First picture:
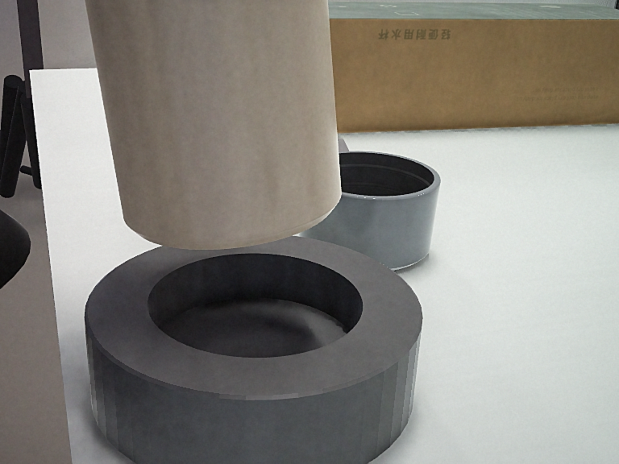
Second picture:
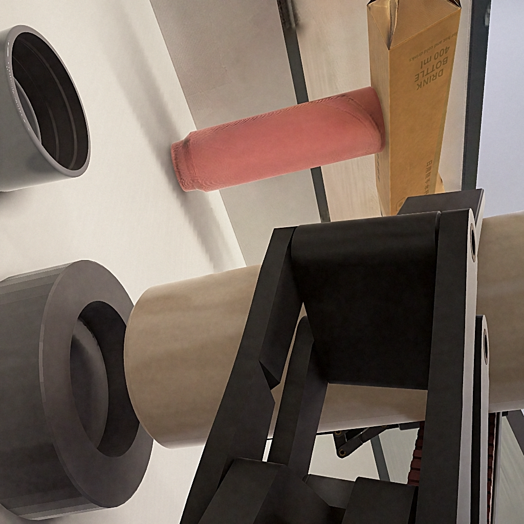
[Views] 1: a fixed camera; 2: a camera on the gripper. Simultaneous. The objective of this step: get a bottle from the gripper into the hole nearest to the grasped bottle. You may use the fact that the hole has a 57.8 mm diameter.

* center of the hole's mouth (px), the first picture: (256, 299)
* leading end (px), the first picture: (234, 211)
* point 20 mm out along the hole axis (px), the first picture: (257, 231)
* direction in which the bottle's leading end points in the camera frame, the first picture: [0.08, 0.93, 0.36]
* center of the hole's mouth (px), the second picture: (110, 376)
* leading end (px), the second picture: (163, 365)
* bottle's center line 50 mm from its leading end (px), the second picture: (299, 343)
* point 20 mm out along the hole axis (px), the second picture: (161, 366)
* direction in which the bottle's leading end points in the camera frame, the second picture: [-0.95, 0.19, 0.24]
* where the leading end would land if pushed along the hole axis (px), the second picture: (101, 377)
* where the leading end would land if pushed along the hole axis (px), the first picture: (234, 290)
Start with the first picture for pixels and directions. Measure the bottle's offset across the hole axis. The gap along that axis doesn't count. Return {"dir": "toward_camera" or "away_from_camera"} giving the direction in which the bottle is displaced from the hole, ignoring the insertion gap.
{"dir": "away_from_camera"}
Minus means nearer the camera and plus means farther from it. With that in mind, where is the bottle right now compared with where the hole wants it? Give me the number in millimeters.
+5 mm
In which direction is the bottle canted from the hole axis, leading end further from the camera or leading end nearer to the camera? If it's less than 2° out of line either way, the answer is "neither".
nearer
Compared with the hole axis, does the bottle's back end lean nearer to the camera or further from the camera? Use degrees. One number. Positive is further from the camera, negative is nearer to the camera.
3
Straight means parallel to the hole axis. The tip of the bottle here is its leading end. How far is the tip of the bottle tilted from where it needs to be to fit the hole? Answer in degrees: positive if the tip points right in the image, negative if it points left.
+7°
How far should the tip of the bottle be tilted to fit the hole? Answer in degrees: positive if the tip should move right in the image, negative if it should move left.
-7°
